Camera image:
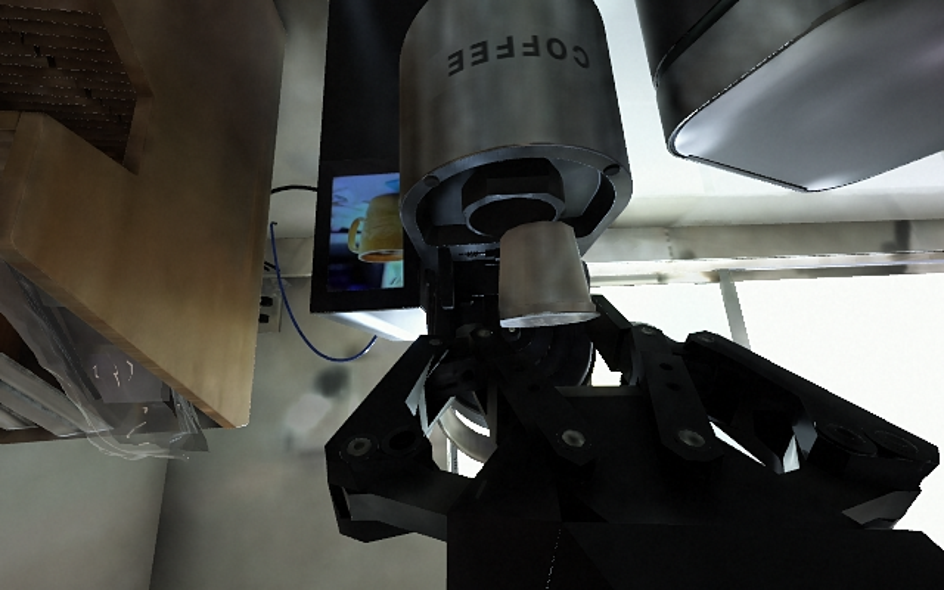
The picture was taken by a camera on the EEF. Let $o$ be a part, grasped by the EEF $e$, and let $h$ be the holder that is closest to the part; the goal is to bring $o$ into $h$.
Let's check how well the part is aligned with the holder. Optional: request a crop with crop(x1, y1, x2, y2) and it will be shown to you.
crop(390, 120, 620, 350)
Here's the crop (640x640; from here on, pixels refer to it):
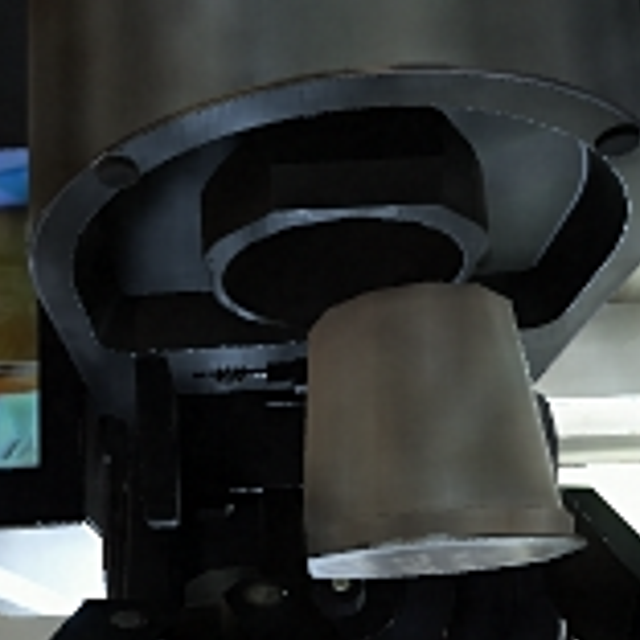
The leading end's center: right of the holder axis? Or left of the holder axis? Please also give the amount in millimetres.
right, 11.7 mm
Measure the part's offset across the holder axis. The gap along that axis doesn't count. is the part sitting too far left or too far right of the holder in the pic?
too far right
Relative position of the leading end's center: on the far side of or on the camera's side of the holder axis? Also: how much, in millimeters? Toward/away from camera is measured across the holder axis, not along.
camera's side, 3.4 mm
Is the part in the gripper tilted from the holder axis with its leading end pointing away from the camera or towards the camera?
towards
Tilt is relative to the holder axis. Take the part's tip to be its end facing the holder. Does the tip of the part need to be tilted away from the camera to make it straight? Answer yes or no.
yes
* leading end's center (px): (409, 321)
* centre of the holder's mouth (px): (341, 275)
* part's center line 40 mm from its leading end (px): (431, 536)
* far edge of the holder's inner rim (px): (349, 322)
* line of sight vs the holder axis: 64.1 degrees
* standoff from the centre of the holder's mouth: 12.7 mm
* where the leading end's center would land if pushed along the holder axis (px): (402, 258)
